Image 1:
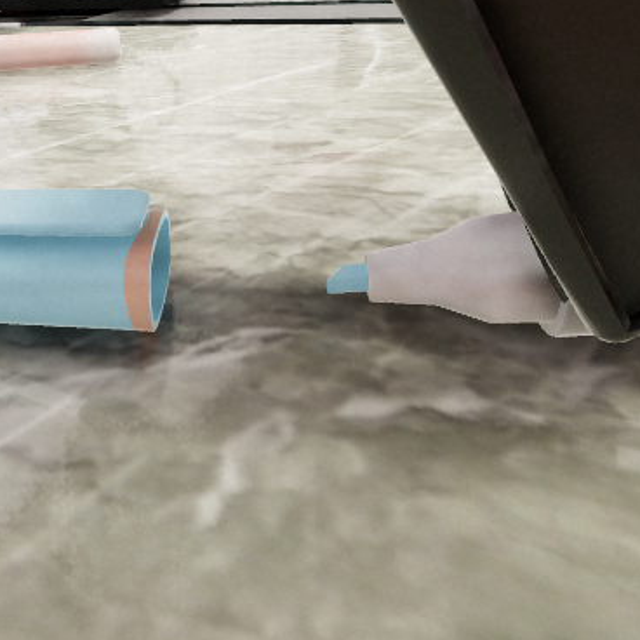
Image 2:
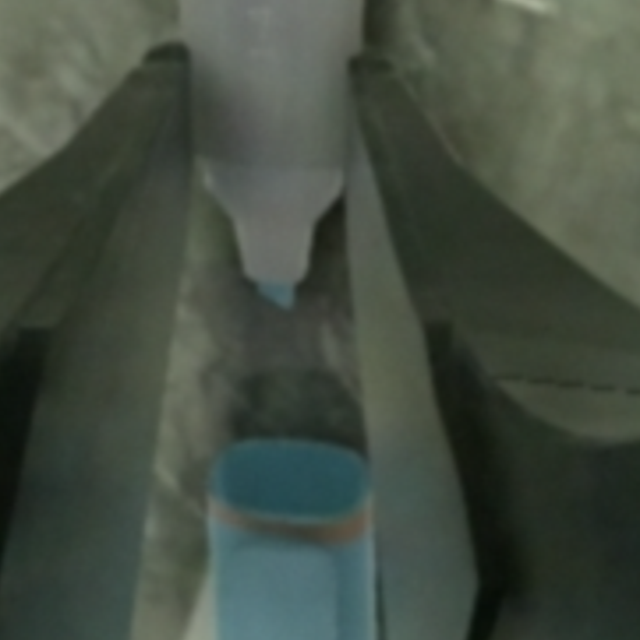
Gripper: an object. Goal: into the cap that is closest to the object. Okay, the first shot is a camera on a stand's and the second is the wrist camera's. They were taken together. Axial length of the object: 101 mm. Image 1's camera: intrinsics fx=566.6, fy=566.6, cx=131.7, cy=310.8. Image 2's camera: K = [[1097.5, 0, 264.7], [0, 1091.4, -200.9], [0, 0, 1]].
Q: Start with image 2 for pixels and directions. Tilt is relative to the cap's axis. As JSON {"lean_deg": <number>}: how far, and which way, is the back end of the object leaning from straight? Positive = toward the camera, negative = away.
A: {"lean_deg": 10}
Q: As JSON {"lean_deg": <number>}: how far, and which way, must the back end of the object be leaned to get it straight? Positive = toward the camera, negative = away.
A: {"lean_deg": -10}
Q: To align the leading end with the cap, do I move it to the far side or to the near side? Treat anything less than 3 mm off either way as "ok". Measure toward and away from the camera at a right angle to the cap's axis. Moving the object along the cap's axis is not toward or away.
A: ok
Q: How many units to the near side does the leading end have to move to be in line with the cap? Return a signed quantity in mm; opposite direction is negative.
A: 2.3
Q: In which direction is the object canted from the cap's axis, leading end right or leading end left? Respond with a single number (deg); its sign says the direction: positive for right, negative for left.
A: -1
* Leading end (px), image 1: (326, 282)
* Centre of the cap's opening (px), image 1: (161, 267)
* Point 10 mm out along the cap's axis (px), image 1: (223, 269)
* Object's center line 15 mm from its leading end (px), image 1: (434, 274)
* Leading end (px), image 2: (282, 303)
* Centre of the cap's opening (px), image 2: (290, 478)
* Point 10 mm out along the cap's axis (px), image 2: (287, 415)
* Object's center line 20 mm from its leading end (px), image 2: (280, 184)
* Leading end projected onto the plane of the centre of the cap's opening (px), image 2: (288, 466)
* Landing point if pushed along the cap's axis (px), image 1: (162, 277)
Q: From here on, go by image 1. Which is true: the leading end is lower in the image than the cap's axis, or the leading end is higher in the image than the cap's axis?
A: Lower
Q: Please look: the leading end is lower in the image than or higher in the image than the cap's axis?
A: Lower
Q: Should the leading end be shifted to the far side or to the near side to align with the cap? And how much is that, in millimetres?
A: 1.6 mm to the near side
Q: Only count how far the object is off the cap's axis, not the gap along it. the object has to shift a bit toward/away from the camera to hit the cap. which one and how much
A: toward, 1.6 mm
